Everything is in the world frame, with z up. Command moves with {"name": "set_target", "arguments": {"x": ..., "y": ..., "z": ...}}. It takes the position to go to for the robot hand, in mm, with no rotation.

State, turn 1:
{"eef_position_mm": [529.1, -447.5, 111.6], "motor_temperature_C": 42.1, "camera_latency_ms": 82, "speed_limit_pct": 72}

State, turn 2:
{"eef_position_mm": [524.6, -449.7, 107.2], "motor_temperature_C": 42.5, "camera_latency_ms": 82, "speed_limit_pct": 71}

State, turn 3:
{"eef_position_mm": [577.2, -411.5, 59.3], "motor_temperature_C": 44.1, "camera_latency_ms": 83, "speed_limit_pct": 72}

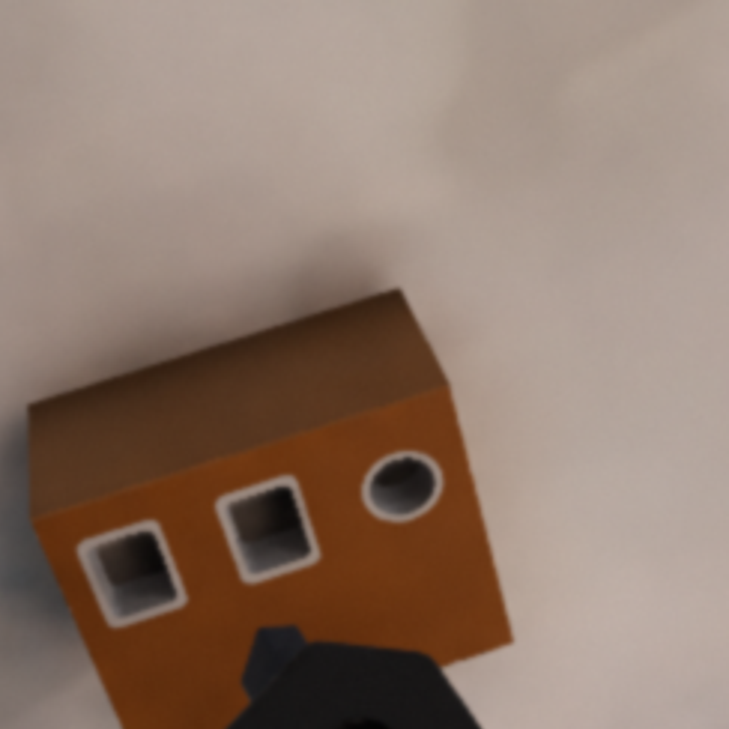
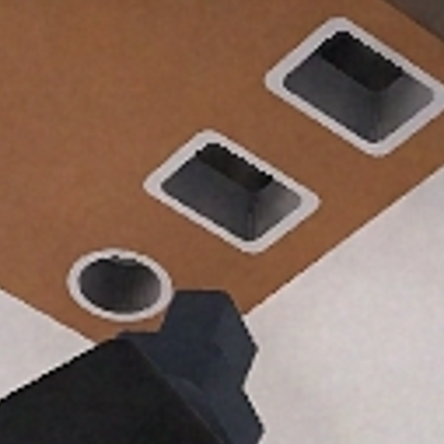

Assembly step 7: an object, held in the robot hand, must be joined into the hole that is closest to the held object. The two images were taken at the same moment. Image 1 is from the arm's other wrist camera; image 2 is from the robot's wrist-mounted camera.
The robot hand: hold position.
{"name": "set_target", "arguments": {"x": 577.2, "y": -411.5, "z": 59.3}}

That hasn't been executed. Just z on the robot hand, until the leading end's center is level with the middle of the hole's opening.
{"name": "set_target", "arguments": {"x": 577.2, "y": -411.5, "z": 39.1}}
